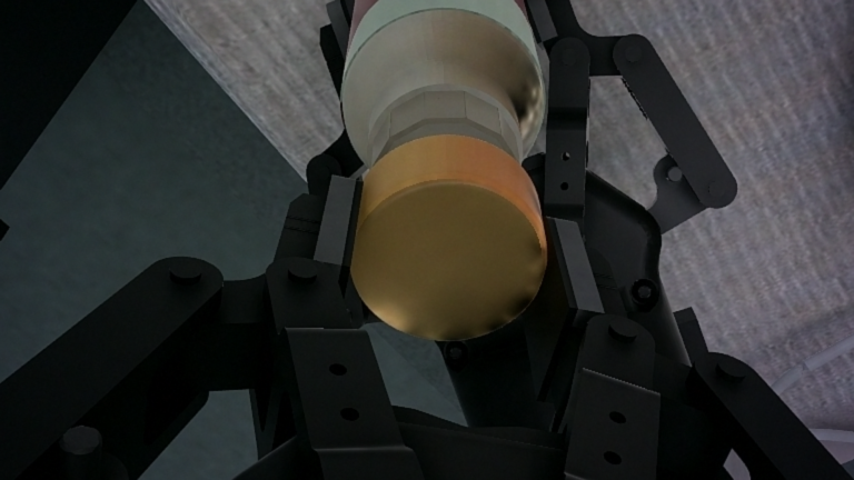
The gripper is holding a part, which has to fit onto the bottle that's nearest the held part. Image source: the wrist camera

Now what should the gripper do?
Swing the part's tail end 3° away from the viewer, pivoting on its leading end. Then slide it straight on.
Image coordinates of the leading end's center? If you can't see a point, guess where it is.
(446, 218)
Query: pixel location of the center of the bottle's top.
(446, 184)
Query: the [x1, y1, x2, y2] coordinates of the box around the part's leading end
[353, 133, 539, 295]
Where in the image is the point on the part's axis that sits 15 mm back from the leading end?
(447, 255)
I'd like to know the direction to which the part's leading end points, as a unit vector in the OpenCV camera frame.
[0.00, -0.53, 0.85]
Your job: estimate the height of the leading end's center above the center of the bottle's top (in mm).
13.0 mm
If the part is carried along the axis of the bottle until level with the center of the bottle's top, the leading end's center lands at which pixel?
(445, 187)
